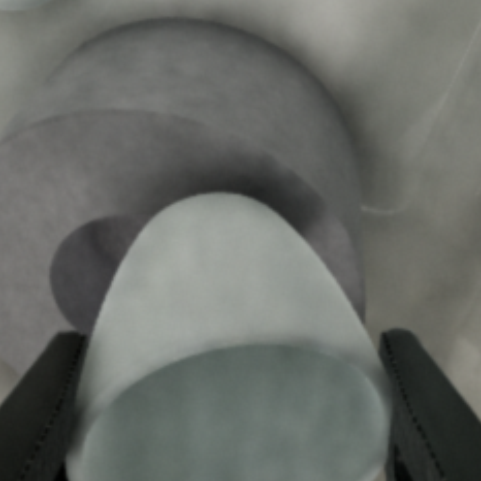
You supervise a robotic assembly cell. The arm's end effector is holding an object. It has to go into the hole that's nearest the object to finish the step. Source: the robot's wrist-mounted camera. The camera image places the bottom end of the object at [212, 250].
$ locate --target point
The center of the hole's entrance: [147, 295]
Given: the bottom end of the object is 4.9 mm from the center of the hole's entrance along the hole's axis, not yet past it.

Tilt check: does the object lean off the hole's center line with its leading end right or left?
Left
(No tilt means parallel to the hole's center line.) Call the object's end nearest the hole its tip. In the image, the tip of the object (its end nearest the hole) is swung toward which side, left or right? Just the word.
left
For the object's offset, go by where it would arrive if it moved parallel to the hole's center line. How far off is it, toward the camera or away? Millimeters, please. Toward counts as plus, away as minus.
+21.5 mm
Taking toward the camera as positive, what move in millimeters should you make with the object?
-21.5 mm
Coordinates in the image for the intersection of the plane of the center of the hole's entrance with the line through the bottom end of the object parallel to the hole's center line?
[216, 232]
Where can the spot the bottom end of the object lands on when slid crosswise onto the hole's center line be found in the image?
[141, 314]
